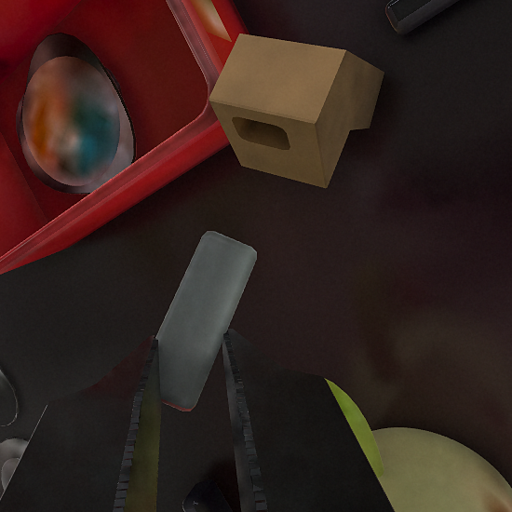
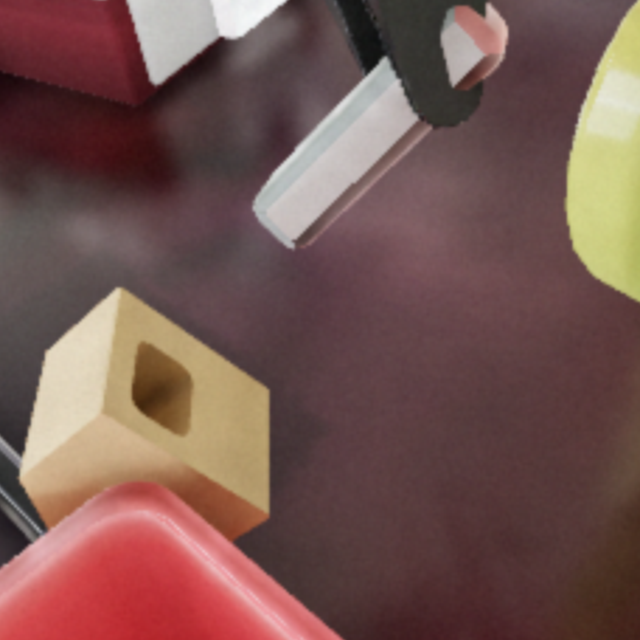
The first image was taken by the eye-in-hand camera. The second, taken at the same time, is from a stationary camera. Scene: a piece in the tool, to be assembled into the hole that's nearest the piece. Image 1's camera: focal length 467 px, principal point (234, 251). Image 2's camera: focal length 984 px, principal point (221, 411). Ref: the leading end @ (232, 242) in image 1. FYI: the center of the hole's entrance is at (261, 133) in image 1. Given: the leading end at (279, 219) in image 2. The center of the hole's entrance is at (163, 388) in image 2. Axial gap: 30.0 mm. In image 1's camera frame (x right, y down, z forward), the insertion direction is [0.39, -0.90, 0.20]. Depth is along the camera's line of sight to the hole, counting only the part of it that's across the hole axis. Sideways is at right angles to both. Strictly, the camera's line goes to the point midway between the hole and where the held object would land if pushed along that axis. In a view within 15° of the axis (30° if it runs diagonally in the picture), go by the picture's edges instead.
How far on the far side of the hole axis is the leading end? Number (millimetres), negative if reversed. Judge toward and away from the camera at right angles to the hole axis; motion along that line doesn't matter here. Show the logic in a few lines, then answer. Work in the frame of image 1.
Image 1: leading end at (232, 242), hole at (261, 133)
Image 2: leading end at (279, 219), hole at (163, 388)
Let g be the gap along the axis, d the offset away from image 1's camera, and s the offset to the right in image 1
s ≈ 4.0 mm
In image 1 it looks 23.5 mm out along the axis: 0.9 g + 0.44 d - 0.01 s = 23.5
In image 2 it looks -8.2 mm across the axis (down is positive): 0.99 d - 0.15 s = -8.2
Solving: g = 29.9 mm, d = -7.7 mm
=> -7.7
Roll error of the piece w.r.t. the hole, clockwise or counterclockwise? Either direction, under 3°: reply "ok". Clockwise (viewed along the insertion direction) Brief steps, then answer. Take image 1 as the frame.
Across its leading end, its midline runs from (206, 231) to (257, 253)
Matched to the hole, that would run from (207, 234) to (257, 250)
So it's rolled about 19° clockwise
=> clockwise
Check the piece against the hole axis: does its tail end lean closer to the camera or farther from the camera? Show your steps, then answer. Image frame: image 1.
If it were straight, the piece would be seen about 77° from end-on
It's seen about 73° from end-on
Its tail end leans 77 - 73 = 4° closer to the camera, so its leading end points farther from the camera
=> closer
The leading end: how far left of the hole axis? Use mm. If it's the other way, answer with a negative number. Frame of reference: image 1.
-4.0
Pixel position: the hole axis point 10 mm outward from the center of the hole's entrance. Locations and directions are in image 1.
(245, 168)
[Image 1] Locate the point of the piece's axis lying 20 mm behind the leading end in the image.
(195, 326)
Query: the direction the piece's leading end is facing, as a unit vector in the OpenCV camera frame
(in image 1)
[0.38, -0.88, 0.28]
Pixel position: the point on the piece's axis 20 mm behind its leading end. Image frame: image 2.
(386, 113)
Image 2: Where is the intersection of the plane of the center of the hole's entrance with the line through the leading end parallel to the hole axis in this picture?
(138, 338)
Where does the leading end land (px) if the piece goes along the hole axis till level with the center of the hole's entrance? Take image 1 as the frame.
(282, 126)
